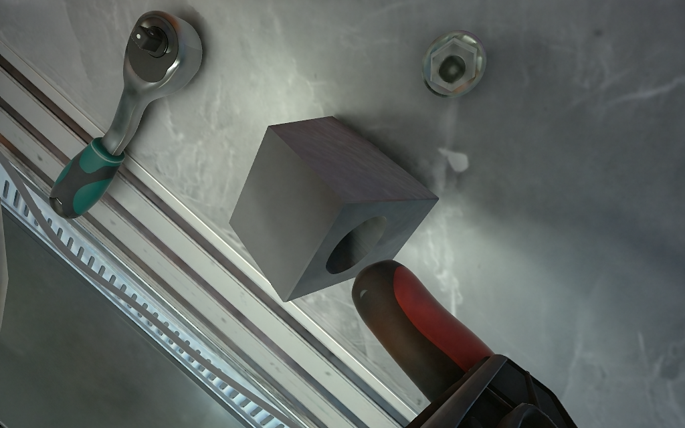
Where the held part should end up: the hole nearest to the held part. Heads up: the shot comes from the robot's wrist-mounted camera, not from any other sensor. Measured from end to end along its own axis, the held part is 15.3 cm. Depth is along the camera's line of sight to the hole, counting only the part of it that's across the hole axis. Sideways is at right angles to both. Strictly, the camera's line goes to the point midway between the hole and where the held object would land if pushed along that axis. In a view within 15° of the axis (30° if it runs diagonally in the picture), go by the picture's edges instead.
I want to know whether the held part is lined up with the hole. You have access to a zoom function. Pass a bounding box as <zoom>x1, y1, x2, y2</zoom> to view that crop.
<zoom>220, 130, 480, 390</zoom>
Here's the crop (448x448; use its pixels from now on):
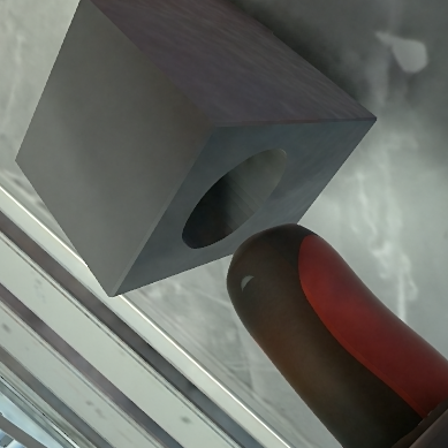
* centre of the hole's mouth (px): x=236, y=200
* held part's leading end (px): x=249, y=244
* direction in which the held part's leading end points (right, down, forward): [-0.63, -0.65, 0.43]
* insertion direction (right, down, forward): [-0.62, -0.64, 0.46]
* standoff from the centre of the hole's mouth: 7.6 mm
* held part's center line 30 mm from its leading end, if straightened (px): x=380, y=389
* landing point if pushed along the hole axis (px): x=222, y=213
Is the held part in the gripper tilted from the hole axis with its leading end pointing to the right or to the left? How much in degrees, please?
0°
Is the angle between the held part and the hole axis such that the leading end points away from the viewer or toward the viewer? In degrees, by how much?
toward, 2°
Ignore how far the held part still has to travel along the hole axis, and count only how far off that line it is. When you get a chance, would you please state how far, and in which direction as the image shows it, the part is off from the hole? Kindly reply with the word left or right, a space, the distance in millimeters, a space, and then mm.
left 3.6 mm
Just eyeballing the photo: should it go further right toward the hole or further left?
It should go further right.
